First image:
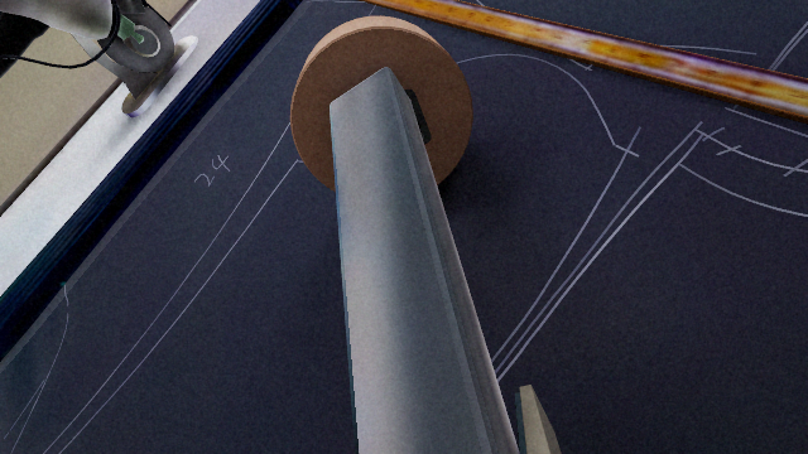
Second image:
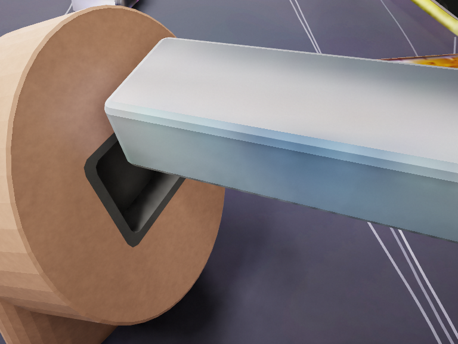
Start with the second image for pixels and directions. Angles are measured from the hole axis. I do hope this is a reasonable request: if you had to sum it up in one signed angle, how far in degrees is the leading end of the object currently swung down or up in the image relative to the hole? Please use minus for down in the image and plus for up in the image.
+15°
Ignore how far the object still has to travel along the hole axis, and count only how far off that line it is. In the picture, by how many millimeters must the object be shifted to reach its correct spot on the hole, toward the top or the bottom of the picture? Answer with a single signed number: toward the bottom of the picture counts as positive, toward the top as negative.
+24.3 mm
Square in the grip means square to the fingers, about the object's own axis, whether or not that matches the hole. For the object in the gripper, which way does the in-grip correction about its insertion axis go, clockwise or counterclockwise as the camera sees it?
counterclockwise
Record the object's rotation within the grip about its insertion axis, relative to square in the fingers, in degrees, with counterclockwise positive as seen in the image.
-2°
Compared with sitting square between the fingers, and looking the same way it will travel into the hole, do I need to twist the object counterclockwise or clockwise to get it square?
counterclockwise
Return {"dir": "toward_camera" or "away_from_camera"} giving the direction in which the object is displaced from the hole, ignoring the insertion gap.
{"dir": "toward_camera"}
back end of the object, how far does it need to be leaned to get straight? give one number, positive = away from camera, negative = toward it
-5°
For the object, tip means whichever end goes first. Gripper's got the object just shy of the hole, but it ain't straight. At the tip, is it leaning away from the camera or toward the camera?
Toward
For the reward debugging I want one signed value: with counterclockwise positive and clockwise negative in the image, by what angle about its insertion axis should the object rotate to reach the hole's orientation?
-9°
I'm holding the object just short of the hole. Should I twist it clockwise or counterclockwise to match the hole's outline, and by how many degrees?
Clockwise, 9 degrees.
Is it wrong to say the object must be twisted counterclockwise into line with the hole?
Yes
